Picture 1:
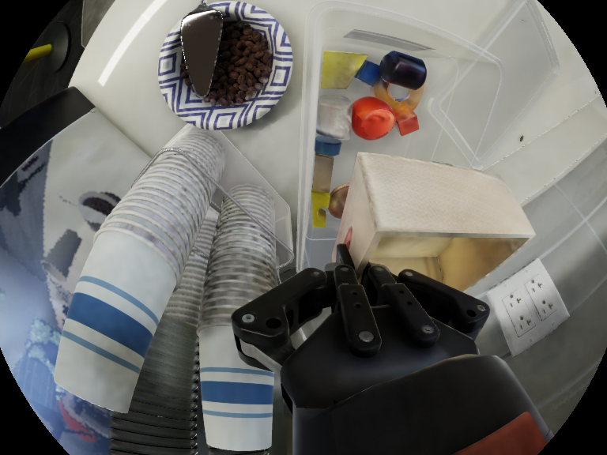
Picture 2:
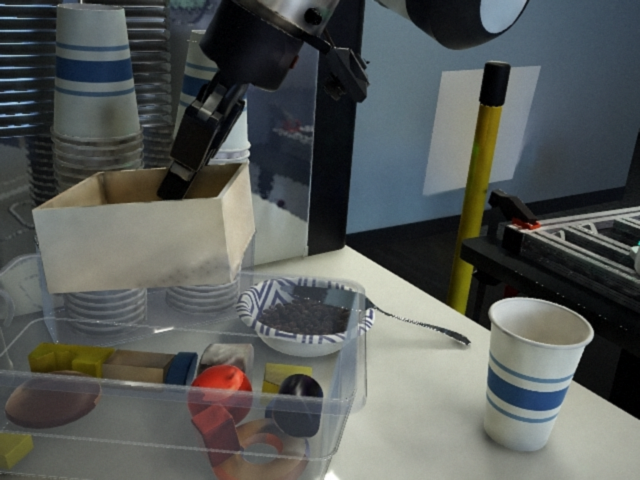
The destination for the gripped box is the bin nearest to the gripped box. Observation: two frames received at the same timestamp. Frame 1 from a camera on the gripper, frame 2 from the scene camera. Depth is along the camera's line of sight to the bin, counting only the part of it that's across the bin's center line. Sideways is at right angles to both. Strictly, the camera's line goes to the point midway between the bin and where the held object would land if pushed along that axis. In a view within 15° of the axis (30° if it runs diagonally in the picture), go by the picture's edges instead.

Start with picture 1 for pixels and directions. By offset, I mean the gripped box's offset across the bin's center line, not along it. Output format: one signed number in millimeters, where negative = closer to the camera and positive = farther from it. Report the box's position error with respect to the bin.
-1.9

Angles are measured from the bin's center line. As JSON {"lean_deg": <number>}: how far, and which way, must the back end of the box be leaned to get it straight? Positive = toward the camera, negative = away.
{"lean_deg": 3}

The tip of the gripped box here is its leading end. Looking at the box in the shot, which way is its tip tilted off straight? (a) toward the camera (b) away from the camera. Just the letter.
a

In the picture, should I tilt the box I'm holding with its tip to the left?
Yes

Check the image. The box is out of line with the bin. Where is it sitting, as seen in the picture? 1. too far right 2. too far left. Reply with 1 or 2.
2

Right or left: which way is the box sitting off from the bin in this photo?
left

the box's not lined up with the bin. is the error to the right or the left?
to the left
